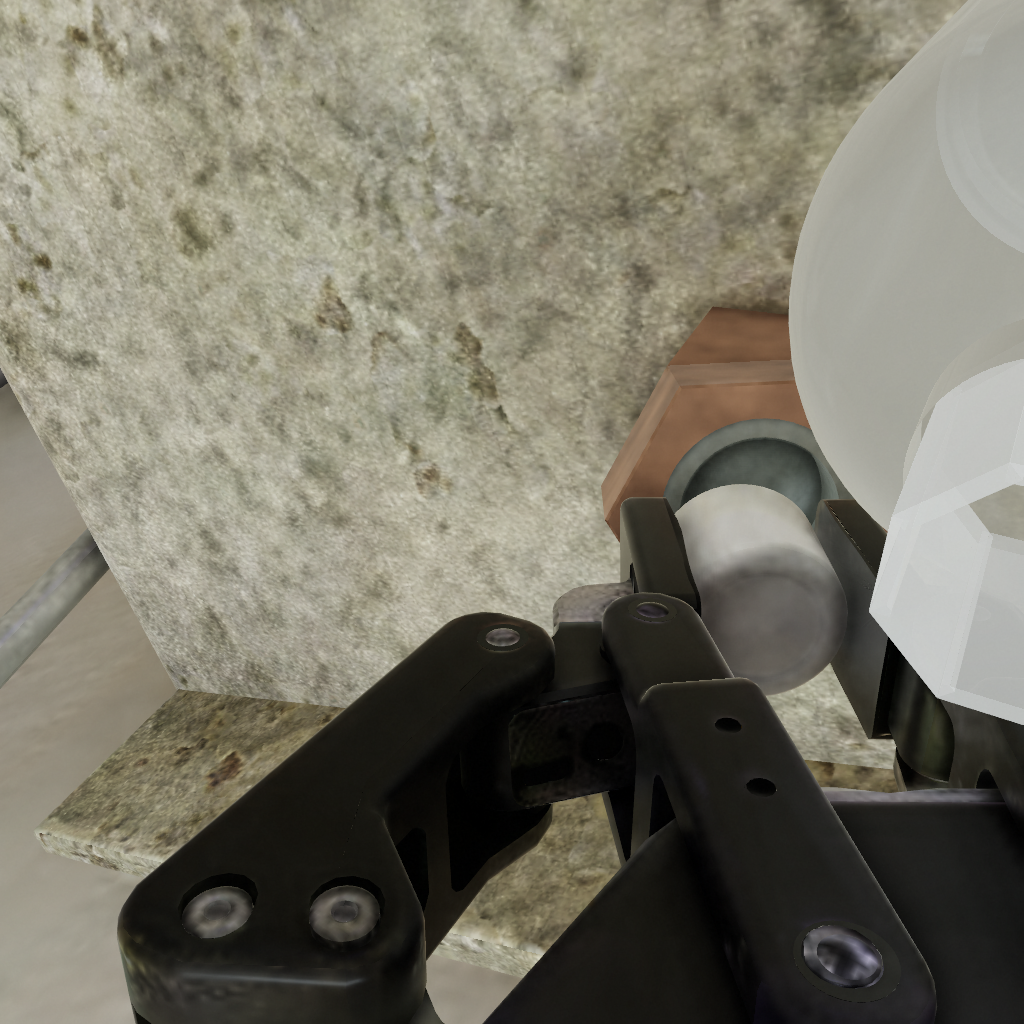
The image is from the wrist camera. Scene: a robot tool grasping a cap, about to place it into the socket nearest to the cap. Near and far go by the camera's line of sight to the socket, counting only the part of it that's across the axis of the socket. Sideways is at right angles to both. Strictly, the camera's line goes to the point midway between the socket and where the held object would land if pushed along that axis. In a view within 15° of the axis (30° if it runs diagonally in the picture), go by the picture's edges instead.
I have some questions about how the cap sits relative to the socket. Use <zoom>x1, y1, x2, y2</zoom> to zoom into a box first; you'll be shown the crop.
<zoom>450, 300, 860, 710</zoom>
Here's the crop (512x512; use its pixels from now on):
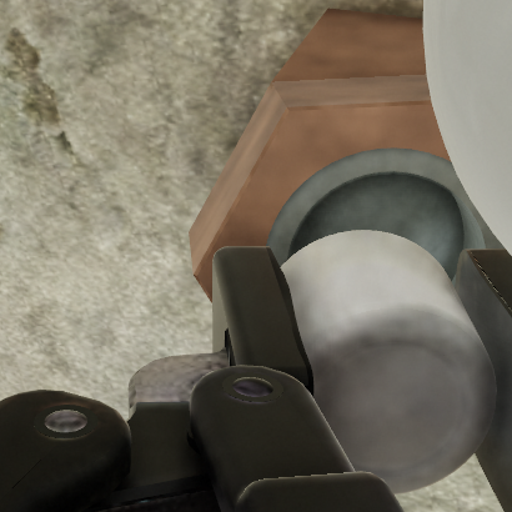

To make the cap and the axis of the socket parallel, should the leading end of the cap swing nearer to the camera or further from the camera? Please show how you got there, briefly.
If it were straight, the cap would be seen about 21° from end-on
It's seen about 27° from end-on
Its tail end leans 27 - 21 = 6° further from the camera, so its leading end points nearer to the camera
So: Further
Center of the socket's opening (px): (386,268)
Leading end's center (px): (356,320)
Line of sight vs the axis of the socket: 19°
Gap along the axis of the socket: 23.4 mm
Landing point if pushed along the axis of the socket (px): (333,270)
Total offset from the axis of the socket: 7.9 mm
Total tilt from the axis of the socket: 7°
